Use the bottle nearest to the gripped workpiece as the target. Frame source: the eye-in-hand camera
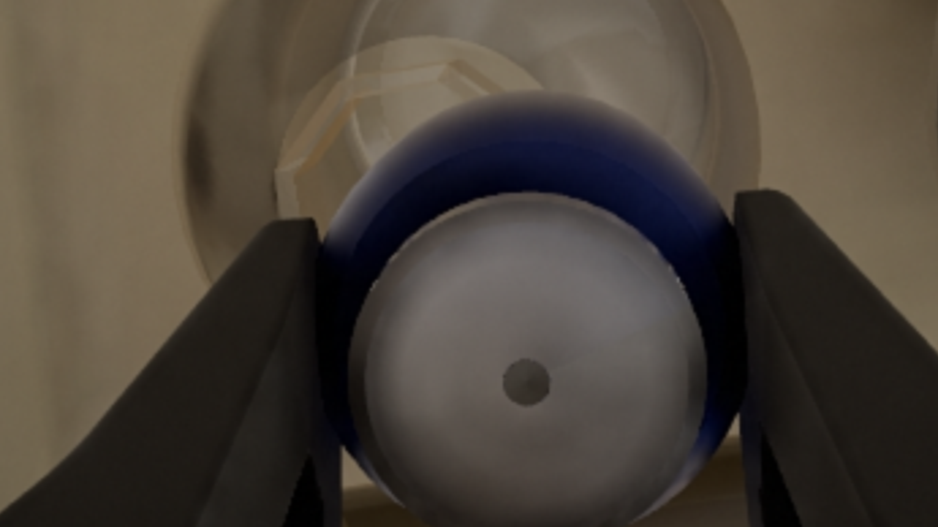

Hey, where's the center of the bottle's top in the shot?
x=415, y=205
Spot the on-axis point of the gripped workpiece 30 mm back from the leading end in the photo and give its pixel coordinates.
x=526, y=382
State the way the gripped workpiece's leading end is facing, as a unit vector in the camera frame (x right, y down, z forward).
[0.02, -0.10, 0.99]
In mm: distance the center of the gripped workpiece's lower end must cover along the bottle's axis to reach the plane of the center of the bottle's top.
Can't tell exactly from nearly end-on: roughly 11 to 28 mm. A side view would help.
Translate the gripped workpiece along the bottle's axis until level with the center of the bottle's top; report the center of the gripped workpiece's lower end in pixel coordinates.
x=542, y=257
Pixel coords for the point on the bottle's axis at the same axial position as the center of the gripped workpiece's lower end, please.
x=388, y=234
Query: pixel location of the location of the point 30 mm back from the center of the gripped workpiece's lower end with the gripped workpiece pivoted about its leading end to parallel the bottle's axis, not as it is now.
x=510, y=378
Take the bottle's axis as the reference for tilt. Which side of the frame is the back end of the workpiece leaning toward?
Right
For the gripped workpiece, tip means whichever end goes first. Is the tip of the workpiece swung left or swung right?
It's swung left.
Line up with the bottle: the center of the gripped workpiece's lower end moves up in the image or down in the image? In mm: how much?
up, 3.8 mm
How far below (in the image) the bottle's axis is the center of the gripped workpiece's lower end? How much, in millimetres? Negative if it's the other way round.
3.8
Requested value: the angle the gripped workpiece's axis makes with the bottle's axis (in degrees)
2°
